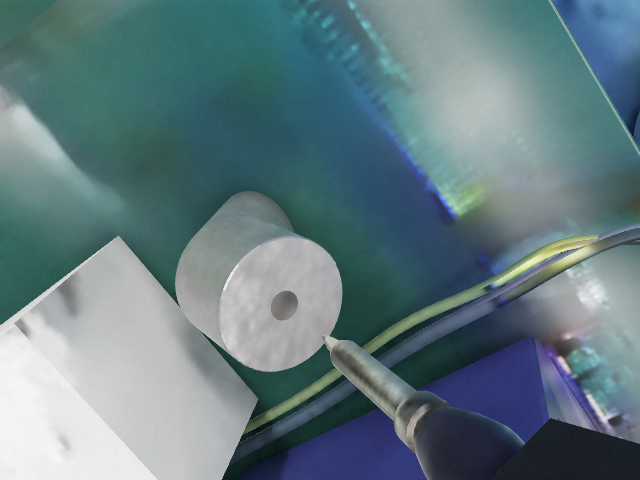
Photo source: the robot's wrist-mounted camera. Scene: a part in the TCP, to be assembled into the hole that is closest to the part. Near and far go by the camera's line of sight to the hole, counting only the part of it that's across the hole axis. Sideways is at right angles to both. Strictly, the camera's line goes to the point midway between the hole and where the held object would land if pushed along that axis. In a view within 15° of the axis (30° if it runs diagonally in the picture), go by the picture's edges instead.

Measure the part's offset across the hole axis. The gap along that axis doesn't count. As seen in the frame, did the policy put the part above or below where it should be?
Below

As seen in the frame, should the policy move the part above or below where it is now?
Above

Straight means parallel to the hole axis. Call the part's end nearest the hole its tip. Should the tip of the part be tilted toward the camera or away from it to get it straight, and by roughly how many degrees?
Toward the camera, 11°

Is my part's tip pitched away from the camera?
Yes.

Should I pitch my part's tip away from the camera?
No.
